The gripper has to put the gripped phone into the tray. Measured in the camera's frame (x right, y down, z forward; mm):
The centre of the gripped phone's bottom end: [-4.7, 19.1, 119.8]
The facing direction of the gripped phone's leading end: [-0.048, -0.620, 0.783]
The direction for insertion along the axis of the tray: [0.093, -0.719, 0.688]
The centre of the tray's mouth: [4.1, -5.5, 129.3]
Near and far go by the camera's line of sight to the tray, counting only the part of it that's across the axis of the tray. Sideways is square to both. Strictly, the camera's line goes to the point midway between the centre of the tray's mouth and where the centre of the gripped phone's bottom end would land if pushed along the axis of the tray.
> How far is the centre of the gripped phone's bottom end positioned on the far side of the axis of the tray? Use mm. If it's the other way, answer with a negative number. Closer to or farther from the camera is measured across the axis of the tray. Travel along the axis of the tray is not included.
11
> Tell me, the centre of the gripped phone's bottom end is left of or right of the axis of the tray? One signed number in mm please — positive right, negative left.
-6
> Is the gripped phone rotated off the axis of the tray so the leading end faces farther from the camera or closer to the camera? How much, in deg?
farther, 8.6 degrees
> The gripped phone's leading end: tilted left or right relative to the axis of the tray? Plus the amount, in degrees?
left, 7.3 degrees
